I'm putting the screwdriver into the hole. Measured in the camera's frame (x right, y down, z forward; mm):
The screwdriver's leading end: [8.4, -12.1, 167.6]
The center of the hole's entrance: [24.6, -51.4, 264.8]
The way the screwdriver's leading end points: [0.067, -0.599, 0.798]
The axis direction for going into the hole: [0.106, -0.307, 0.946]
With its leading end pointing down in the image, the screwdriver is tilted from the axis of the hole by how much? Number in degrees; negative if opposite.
-19
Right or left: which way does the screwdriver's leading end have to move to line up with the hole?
right
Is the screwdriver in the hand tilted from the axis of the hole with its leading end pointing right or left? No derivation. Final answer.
left
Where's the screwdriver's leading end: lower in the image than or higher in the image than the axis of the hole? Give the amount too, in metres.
lower, 0.007 m
